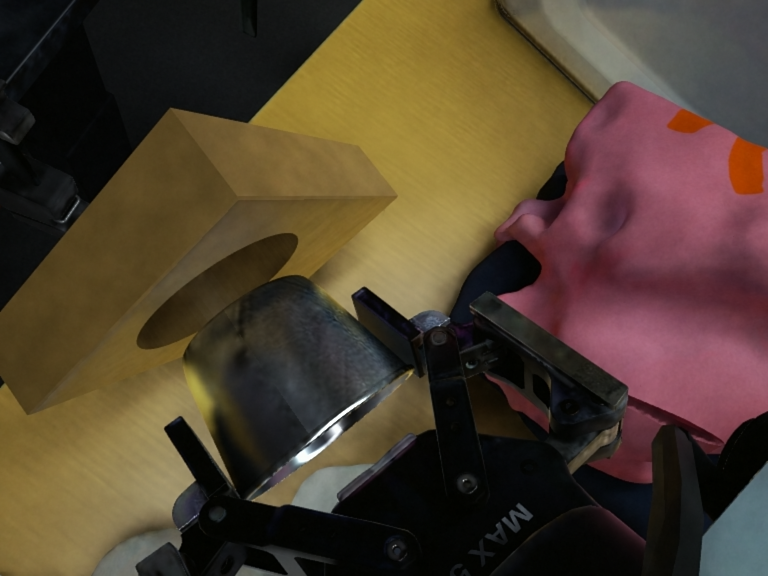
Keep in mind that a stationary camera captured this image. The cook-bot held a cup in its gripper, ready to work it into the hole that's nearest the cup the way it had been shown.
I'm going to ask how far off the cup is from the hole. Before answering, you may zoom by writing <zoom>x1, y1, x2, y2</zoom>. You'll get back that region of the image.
<zoom>40, 80, 390, 430</zoom>
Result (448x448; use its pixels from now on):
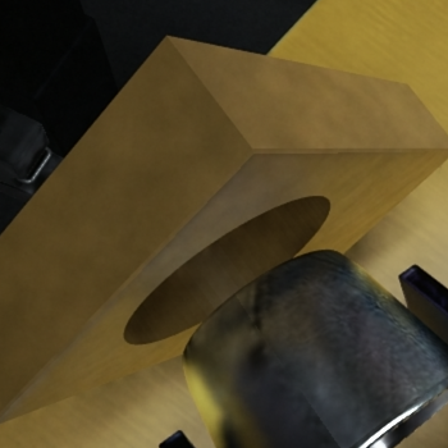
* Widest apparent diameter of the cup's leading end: 192 px
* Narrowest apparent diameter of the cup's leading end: 54 px
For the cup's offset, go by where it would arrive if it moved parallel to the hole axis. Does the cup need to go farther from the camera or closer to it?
Closer to the camera, by 16.1 mm.
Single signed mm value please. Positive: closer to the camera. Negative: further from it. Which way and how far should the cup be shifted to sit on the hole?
16.1
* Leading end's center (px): (262, 306)
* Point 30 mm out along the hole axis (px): (295, 355)
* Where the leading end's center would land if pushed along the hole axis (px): (243, 280)
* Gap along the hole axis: 10.1 mm
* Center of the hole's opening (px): (233, 271)
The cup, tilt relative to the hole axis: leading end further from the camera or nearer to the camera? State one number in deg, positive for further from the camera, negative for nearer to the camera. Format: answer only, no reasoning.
5
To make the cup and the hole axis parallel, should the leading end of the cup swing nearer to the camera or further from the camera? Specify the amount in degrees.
5° nearer
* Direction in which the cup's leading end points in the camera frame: [-0.62, -0.76, 0.19]
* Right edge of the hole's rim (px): (330, 204)
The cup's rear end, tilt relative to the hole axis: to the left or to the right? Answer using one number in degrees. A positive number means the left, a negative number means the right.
0
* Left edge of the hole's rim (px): (129, 343)
